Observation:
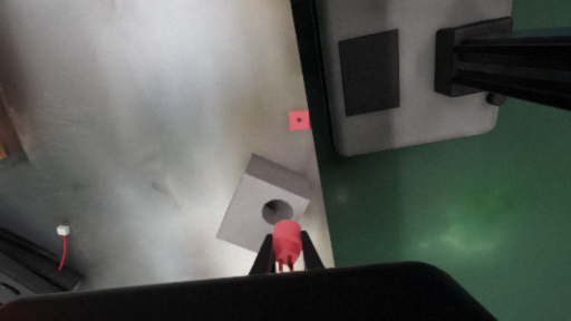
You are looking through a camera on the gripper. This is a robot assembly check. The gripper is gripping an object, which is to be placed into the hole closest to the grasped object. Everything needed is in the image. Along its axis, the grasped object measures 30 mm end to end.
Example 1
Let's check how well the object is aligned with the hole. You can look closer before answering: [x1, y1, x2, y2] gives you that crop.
[200, 170, 340, 310]
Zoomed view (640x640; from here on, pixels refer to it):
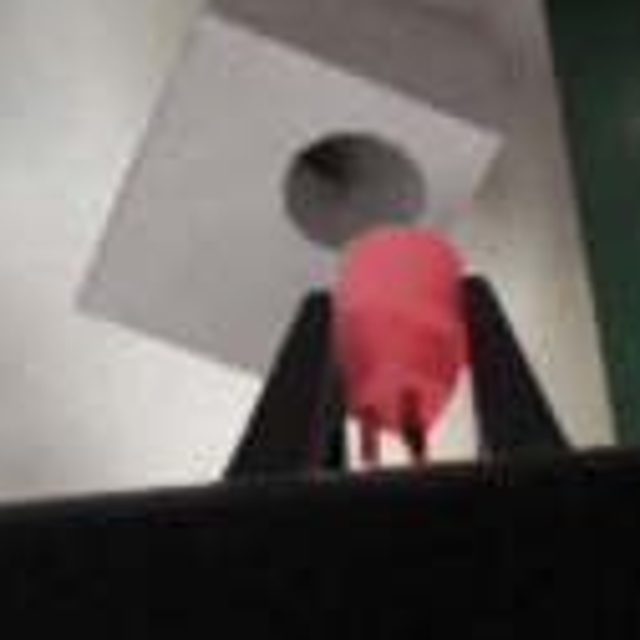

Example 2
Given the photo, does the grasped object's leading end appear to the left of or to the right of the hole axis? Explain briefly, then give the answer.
Leading end at [398, 272], hole at [354, 194]
Gap along the axis ≈ 22.1 mm
Pushed straight in, it lands at [401, 175]
Its miss has a component of 46.0 px right
Scale that way ≈ 6.71 px/mm
Offset = 46.0 / 6.71 = 6.9 mm
Answer: Right

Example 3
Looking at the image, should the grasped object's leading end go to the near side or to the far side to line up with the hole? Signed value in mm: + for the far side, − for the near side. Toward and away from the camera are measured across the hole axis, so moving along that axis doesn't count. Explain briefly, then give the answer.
Leading end at [398, 272], hole at [354, 194]
Gap along the axis ≈ 22.1 mm
Pushed straight in, it lands at [401, 175]
Its miss has a component of 21.6 px to the near side
Scale that way ≈ 5.68 px/mm
Offset = 21.6 / 5.68 = 3.8 mm
Answer: +3.8

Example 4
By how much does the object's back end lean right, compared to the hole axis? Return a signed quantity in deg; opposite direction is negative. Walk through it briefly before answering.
Leading end at [398, 272]
20 mm back along its center line: [401, 393]
If it were straight, that would be at [396, 384]
The difference has a component of 5.7 px right
At about 8.62 px/mm, that's 5.7 / 8.62 = 0.7 mm
Its back end leans asin(0.7 / 20) = 2° that way, so its leading end points left
Answer: +2
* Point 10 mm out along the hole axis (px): [350, 236]
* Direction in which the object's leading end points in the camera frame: [-0.01, -0.46, 0.89]
